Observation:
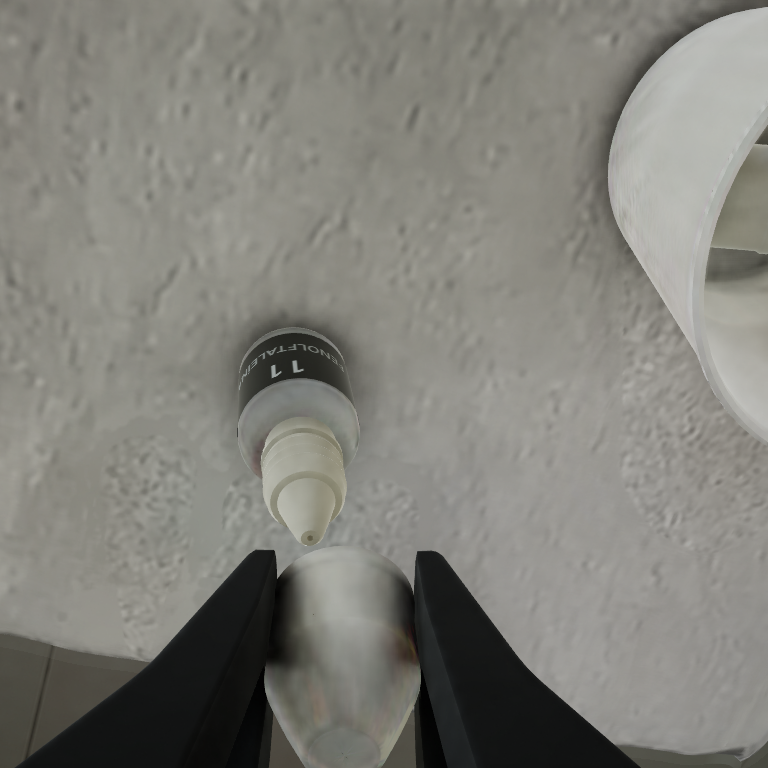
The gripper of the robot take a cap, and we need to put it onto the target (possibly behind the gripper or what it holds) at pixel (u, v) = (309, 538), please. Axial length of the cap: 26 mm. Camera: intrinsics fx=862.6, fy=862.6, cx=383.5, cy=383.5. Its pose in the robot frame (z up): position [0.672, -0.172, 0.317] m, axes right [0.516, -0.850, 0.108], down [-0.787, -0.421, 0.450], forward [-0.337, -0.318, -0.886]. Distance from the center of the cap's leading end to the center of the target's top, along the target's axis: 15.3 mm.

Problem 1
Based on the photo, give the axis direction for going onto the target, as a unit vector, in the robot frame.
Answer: [0.00, 0.00, -1.00]
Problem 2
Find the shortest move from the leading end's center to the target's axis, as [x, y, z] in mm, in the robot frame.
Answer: [-2.0, 3.2, 0.0]
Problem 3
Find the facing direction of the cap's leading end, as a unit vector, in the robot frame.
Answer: [-0.04, -0.09, -1.00]
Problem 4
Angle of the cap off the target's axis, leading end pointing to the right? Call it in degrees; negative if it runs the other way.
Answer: 3
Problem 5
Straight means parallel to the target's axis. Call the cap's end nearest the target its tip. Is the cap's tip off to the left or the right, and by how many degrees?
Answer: The right, 3°
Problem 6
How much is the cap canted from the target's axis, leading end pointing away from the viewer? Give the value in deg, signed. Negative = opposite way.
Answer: 4
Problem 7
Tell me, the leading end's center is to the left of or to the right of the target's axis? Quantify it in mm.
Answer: Right, 3.8 mm
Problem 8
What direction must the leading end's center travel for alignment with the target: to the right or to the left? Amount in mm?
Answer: Left, 3.8 mm
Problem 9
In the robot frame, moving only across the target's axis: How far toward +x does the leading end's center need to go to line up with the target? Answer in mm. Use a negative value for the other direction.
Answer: -2.0
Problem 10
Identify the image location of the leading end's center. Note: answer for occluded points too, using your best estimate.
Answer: (342,606)
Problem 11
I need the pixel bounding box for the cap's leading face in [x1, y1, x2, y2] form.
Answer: [269, 544, 414, 663]
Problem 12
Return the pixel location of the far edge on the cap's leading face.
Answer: (345,663)
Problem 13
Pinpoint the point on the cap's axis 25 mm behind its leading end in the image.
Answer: (344,751)
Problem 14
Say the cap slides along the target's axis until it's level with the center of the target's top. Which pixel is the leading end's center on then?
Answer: (335,536)
